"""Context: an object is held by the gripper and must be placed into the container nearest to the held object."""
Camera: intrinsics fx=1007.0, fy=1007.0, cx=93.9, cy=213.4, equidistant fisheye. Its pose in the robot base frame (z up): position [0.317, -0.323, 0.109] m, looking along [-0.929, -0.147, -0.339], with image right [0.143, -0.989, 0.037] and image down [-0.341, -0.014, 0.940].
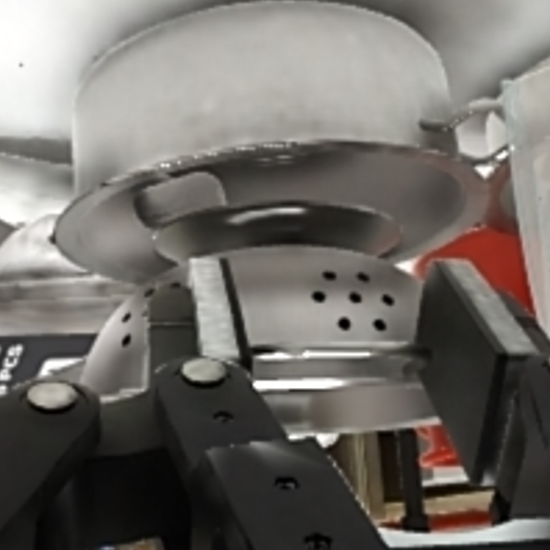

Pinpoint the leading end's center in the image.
[277, 237]

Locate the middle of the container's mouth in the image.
[273, 231]

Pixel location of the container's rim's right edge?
[467, 211]

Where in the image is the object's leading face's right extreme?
[401, 233]

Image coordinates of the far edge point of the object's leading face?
[280, 268]

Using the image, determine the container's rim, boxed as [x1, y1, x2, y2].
[75, 153, 468, 285]

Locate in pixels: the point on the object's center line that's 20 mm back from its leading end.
[280, 324]

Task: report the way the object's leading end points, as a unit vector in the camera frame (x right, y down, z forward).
[0.02, -0.96, 0.30]

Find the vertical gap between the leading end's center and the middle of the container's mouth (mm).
2.0

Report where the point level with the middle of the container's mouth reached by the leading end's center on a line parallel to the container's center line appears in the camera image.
[277, 229]

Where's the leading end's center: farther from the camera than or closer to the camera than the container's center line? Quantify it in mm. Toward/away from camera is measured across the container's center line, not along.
1.3 mm closer

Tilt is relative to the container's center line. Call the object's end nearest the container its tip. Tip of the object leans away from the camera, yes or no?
No

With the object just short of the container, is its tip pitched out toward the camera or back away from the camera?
Out toward the camera

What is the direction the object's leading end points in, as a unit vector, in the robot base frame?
[0.05, -0.05, -1.00]

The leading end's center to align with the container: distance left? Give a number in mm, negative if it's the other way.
+0.9

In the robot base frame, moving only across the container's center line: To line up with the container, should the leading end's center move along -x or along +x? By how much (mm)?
1.5 mm -x

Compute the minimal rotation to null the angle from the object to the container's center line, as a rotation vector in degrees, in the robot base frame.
[3, 3, 0]

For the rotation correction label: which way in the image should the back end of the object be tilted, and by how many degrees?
Right, 3.9°

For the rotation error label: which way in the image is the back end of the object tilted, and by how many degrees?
Left, 3.9°

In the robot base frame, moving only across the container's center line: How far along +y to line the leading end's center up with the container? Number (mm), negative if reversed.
+0.4
